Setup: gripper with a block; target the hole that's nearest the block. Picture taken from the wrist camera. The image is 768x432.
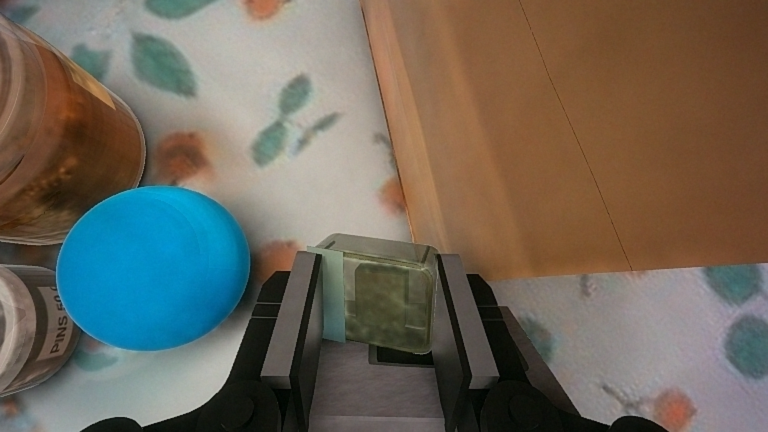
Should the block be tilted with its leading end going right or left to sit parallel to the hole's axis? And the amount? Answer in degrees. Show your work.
Leading end at (373,336)
20 mm back along its center line: (375,274)
If it were straight, that would be at (377,274)
The difference has a component of 2.6 px left
At about 3.65 px/mm, that's 2.6 / 3.65 = 0.7 mm
Its back end leans asin(0.7 / 20) = 2° that way, so its leading end points right
So: 2° left
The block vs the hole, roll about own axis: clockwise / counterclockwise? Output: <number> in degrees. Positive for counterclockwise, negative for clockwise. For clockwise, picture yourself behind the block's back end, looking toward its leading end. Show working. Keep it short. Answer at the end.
Across its leading end, its midline runs from (320,327) to (431,346)
Matched to the hole, that would run from (316,336) to (430,336)
So it's rolled about 16° clockwise
So: -16
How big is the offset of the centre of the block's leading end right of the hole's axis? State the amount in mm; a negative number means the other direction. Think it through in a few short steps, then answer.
Leading end at (373,336), hole at (443,342)
Gap along the axis ≈ 0.8 mm
Pushed straight in, it lands at (373,338)
Its miss has a component of 69.6 px left
Scale that way ≈ 3.46 px/mm
Offset = 69.6 / 3.46 = 20.1 mm
So: -20.1
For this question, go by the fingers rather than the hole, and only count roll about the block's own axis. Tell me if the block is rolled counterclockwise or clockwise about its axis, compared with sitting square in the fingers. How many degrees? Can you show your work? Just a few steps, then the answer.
Across its leading end, its midline runs from (320,327) to (431,346)
Square in the fingers, that would run from (316,336) to (430,336)
So it's rolled about 16° clockwise
So: 16° clockwise
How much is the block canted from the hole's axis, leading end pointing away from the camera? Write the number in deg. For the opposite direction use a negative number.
1
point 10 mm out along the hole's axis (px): (447,312)
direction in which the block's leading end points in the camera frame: [-0.02, 0.95, 0.30]
